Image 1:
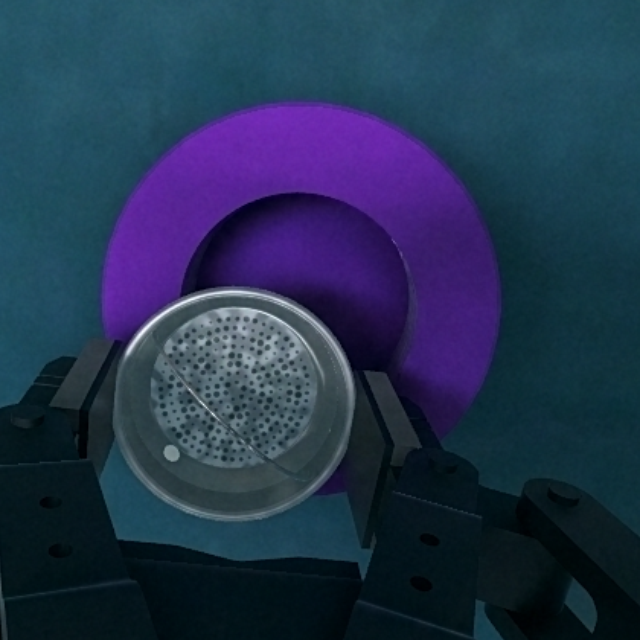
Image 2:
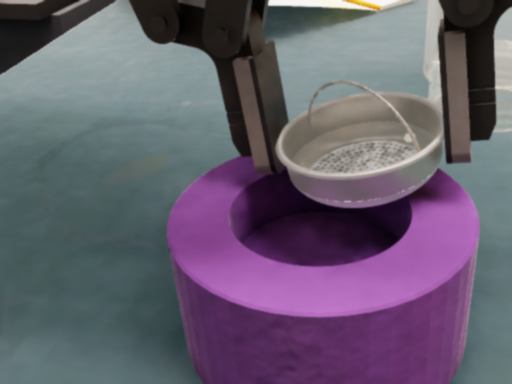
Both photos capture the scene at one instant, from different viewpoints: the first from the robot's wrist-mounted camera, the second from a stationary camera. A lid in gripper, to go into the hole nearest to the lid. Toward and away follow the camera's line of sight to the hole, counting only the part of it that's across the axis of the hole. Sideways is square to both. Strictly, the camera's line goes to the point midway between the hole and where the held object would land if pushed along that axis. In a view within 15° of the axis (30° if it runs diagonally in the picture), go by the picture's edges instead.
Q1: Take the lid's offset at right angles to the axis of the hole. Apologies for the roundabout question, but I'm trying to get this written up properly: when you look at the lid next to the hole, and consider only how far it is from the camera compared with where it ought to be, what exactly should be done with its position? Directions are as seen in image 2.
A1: Move it closer to the camera
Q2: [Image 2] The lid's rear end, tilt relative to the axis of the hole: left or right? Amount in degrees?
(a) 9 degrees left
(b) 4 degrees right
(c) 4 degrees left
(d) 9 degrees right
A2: a
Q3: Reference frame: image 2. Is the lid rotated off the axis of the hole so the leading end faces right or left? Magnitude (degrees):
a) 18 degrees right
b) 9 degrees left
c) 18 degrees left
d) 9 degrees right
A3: d
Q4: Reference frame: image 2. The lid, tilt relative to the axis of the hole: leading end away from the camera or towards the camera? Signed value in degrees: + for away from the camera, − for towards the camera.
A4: 1
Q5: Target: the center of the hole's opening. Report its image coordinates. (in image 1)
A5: (296, 315)
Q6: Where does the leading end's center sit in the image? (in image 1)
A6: (234, 390)
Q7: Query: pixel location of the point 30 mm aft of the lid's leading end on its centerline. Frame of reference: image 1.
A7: (235, 433)
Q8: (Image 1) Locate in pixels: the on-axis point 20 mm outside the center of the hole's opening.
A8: (291, 335)
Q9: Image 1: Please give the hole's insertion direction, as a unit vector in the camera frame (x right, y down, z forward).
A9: [0.08, -0.28, 0.96]
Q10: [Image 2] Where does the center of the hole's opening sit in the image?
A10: (318, 209)
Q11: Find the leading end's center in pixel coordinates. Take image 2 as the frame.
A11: (365, 172)
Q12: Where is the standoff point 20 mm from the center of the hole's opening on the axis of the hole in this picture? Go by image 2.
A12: (316, 149)
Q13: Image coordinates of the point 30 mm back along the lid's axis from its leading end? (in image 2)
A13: (351, 84)
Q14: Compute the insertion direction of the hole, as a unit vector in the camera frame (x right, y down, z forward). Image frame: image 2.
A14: [0.08, 0.85, 0.52]
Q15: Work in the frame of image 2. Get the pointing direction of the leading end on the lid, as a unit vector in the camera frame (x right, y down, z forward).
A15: [0.23, 0.83, 0.52]
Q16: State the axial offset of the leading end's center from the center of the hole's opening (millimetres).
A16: 2.9 mm
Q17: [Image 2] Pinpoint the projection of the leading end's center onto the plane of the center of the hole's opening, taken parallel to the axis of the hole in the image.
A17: (365, 180)
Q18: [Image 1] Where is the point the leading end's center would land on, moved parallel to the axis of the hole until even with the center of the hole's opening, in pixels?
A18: (236, 386)
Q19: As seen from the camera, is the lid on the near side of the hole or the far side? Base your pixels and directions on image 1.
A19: far
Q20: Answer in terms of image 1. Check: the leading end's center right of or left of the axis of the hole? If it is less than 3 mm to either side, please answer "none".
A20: Left
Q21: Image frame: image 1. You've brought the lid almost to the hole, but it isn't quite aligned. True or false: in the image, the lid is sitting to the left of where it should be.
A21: True
